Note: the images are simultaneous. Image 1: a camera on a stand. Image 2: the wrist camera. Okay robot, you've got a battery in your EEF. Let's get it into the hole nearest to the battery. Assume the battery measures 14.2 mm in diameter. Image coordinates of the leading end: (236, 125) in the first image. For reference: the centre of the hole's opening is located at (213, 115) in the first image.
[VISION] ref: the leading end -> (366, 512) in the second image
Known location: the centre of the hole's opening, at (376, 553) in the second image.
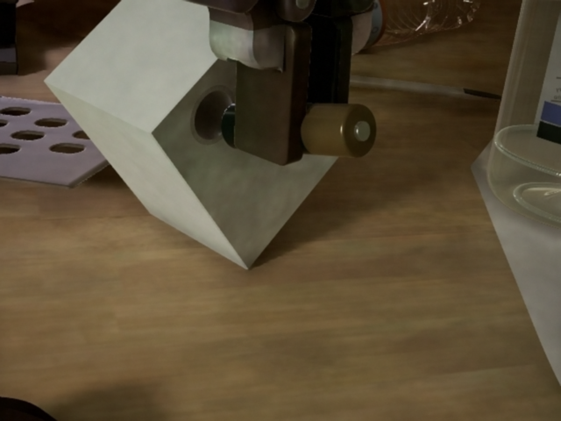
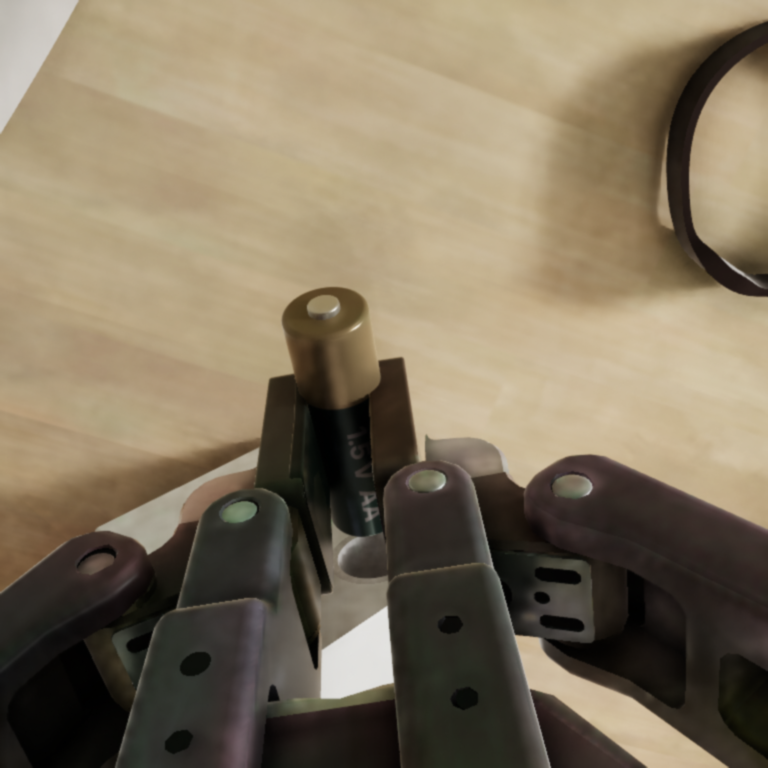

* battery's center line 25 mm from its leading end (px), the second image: (347, 419)
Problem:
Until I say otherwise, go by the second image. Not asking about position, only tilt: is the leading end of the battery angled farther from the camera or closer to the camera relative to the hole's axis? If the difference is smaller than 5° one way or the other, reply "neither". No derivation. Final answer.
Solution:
farther
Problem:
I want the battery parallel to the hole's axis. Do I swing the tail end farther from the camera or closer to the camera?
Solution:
farther
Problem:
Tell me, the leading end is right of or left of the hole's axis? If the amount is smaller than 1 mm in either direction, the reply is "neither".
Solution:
neither
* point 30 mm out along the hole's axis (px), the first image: (284, 146)
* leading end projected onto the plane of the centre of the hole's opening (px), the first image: (214, 115)
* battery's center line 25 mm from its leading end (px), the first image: (295, 128)
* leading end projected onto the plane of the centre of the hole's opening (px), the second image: (375, 553)
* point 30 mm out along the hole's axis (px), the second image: (348, 421)
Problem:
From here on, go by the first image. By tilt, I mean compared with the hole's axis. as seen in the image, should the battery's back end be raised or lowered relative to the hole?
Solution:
it should be lowered.
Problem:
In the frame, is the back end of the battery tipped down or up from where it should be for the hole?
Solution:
up
